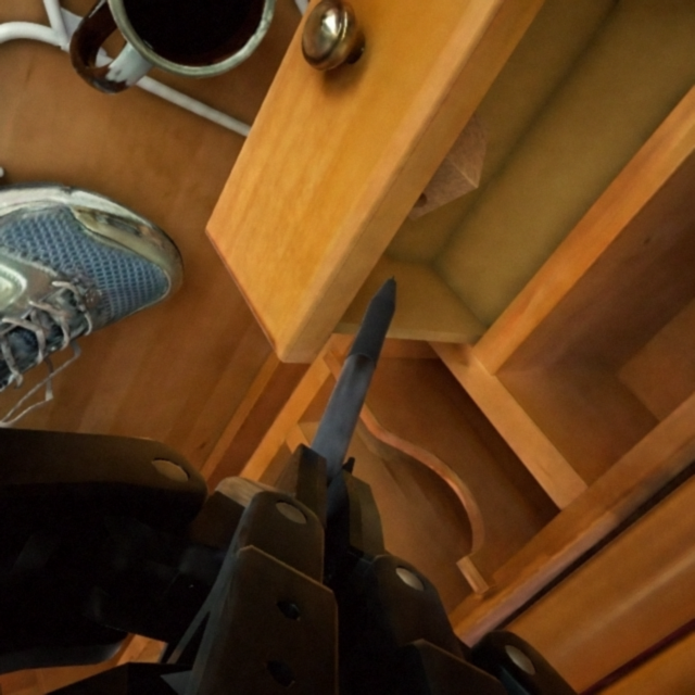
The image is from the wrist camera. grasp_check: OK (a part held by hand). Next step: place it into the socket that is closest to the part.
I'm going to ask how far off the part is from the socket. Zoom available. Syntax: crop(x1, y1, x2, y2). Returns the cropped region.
crop(220, 120, 500, 400)
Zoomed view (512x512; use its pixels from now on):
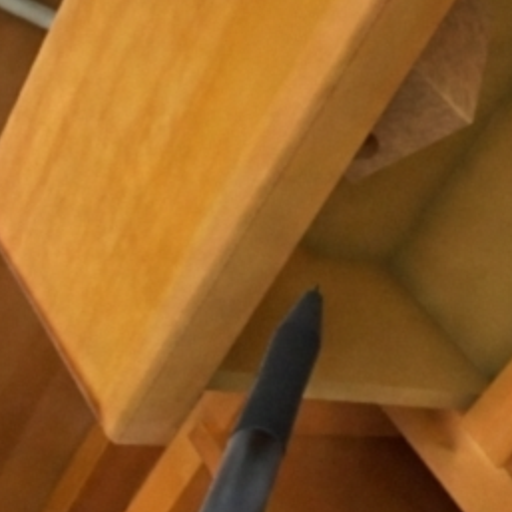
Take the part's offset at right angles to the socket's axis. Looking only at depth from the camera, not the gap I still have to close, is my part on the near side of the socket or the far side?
It's on the near side.
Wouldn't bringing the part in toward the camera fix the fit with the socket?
No
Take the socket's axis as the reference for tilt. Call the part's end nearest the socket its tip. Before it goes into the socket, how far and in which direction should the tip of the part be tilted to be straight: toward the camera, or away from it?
22.5° toward the camera
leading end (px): (317, 285)
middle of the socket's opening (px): (356, 144)
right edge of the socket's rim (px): (379, 150)
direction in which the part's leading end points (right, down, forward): [0.23, -0.60, 0.76]
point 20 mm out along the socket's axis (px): (337, 217)
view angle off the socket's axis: 47.7°
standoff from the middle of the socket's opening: 39.8 mm
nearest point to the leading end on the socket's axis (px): (316, 296)
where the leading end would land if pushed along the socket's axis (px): (358, 132)
